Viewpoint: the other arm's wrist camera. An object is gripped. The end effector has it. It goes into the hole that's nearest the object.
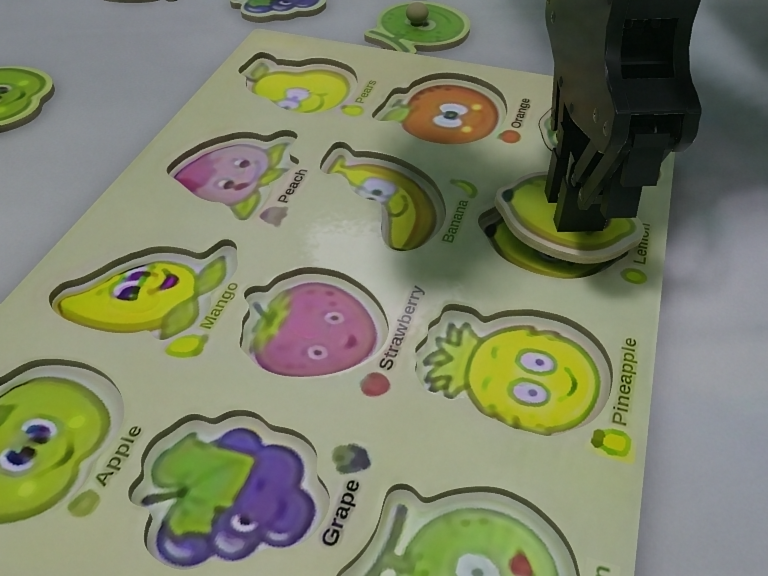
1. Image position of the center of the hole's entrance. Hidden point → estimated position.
(553, 231)
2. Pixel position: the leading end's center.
(567, 218)
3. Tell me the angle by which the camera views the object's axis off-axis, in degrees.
51.5
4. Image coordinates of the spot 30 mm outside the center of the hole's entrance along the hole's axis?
(566, 170)
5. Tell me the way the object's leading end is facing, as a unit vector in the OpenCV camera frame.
[-0.08, 0.68, 0.73]
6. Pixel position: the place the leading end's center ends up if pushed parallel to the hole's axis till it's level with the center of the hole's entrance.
(565, 226)
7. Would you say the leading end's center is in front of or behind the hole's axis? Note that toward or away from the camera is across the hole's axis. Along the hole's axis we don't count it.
behind
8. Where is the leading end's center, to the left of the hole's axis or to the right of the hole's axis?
right
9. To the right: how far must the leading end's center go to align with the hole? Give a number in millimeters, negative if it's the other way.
-4
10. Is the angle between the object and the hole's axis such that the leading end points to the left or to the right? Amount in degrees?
4.9° left
